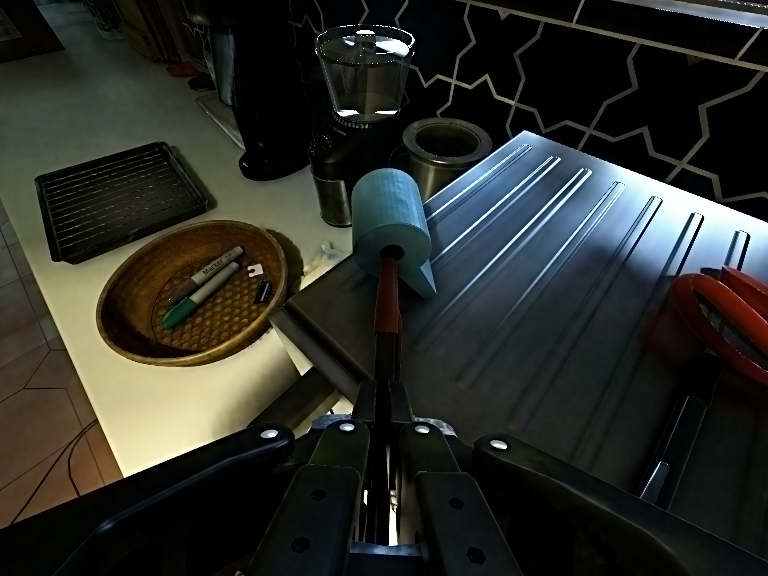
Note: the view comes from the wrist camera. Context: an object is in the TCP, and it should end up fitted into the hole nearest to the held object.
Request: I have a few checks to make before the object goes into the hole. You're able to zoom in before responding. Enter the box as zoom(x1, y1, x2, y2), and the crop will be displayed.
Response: zoom(340, 230, 480, 370)
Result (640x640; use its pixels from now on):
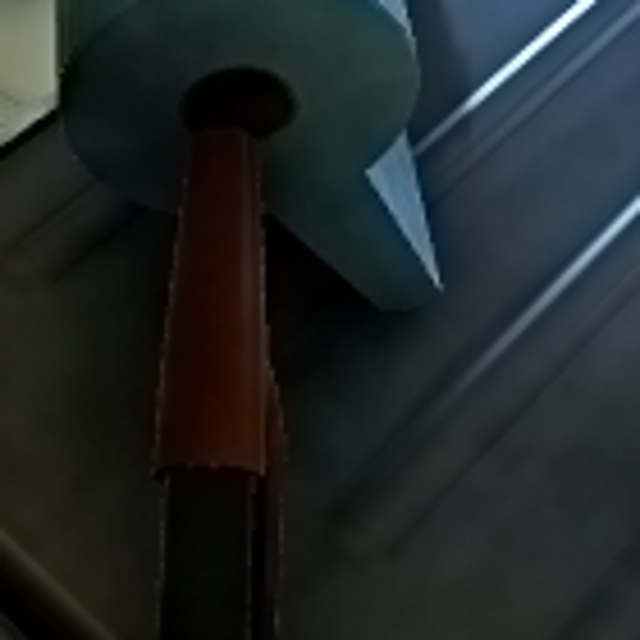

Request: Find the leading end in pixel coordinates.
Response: (224, 139)

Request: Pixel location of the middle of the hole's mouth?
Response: (239, 107)

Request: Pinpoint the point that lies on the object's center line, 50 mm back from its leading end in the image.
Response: (202, 614)

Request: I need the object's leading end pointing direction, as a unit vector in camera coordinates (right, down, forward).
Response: [0.05, -0.92, 0.38]

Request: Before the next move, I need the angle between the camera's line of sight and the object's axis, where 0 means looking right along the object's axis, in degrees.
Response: 63°

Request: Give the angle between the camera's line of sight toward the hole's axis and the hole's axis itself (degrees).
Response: 47°

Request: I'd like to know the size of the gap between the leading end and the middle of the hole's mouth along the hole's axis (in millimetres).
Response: 2.3 mm

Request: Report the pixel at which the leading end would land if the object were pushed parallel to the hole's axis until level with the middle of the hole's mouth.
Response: (222, 123)

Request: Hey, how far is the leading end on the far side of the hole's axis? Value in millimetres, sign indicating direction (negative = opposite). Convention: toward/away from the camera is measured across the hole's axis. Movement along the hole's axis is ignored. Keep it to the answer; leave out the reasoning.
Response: 2.2

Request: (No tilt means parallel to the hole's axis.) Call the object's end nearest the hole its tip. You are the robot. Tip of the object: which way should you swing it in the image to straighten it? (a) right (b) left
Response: b

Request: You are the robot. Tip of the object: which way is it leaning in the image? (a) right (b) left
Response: a

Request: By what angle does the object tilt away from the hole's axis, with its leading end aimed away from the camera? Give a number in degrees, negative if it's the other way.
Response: -13

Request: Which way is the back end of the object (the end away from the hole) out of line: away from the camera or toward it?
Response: Away from the camera
